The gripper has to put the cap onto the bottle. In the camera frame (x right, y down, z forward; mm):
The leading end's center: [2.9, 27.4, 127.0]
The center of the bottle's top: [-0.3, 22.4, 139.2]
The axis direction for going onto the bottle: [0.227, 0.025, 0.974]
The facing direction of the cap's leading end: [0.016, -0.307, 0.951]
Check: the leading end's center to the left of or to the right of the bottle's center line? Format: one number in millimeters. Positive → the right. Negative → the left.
+5.8

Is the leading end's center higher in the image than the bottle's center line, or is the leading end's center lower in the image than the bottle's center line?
Lower

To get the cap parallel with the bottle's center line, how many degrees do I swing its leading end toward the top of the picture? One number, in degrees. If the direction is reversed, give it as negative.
-19

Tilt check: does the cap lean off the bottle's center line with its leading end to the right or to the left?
Left
